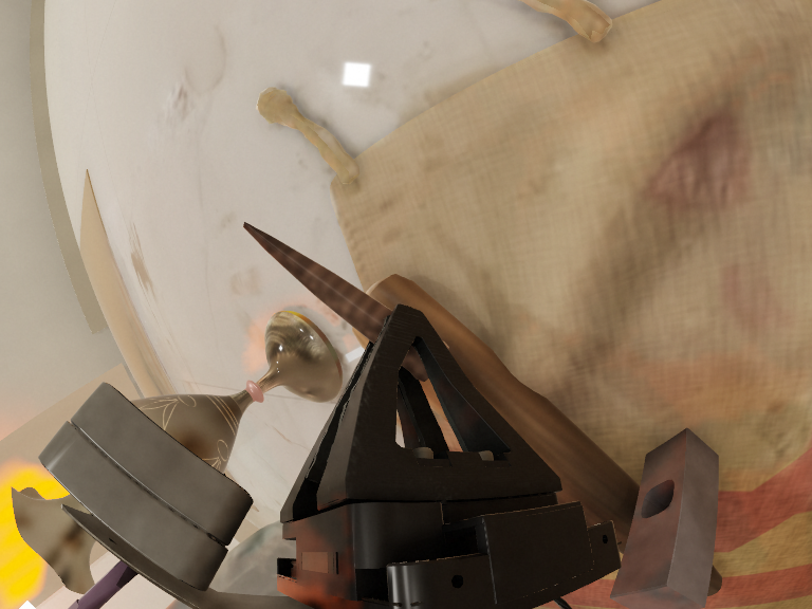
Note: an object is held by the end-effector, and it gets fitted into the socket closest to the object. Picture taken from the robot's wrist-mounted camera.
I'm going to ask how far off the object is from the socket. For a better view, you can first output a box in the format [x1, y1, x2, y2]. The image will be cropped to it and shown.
[330, 129, 810, 609]
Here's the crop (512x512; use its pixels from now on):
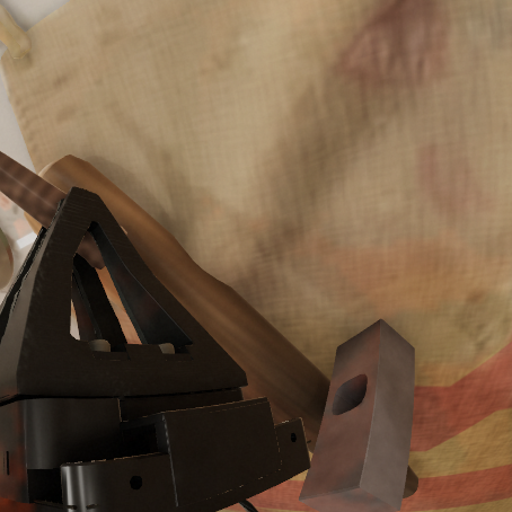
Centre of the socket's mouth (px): (349, 394)
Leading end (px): (113, 251)
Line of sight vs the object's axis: 79°
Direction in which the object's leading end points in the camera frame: [0.81, 0.58, 0.02]
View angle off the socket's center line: 54°
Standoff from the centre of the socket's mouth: 118.8 mm
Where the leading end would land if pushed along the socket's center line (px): (334, 415)

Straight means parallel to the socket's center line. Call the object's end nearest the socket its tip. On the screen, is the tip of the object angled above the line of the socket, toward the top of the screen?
Yes

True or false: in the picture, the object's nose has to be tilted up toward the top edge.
False

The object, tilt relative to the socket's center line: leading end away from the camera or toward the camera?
Away

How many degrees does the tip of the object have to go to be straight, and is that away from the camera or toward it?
15°, toward the camera

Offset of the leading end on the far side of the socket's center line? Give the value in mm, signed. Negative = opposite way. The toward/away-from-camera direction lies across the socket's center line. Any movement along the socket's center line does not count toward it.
-0.3
